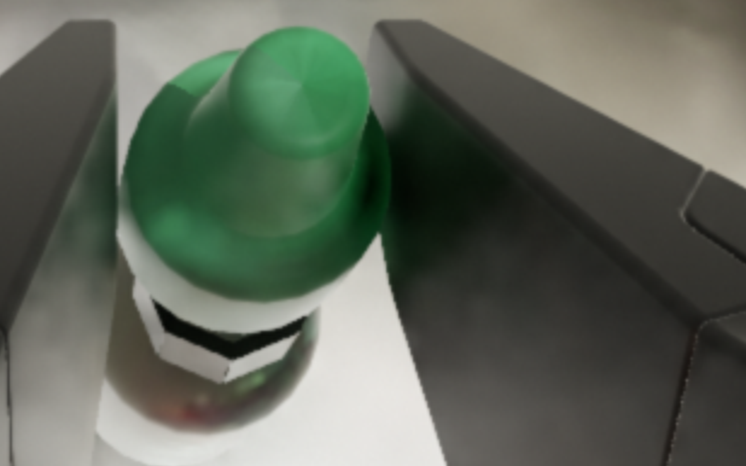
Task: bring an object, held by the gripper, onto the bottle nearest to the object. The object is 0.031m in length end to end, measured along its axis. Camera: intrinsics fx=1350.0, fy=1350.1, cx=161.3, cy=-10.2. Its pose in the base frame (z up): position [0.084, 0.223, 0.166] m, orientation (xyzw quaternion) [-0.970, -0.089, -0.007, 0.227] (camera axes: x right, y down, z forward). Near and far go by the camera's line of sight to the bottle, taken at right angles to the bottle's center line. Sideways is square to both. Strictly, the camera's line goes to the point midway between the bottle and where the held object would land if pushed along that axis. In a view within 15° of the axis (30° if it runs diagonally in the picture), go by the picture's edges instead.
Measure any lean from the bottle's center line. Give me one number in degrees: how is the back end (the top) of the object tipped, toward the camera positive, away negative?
+2°
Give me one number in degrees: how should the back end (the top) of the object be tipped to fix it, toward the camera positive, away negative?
-2°
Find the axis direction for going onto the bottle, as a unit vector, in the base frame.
[0.00, 0.00, -1.00]
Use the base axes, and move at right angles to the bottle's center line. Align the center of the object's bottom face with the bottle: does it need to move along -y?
Yes
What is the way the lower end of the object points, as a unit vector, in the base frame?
[0.02, 0.02, -1.00]
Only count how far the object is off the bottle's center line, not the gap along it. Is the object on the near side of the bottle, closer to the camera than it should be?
No
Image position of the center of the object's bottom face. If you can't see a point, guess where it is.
[239, 212]
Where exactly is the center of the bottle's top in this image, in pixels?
[229, 264]
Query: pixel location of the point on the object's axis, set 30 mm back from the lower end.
[277, 82]
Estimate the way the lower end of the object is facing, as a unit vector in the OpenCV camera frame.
[-0.03, 0.42, 0.91]
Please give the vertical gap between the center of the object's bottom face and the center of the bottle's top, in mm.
6.3 mm
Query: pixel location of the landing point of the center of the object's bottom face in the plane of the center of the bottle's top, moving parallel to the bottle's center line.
[231, 233]
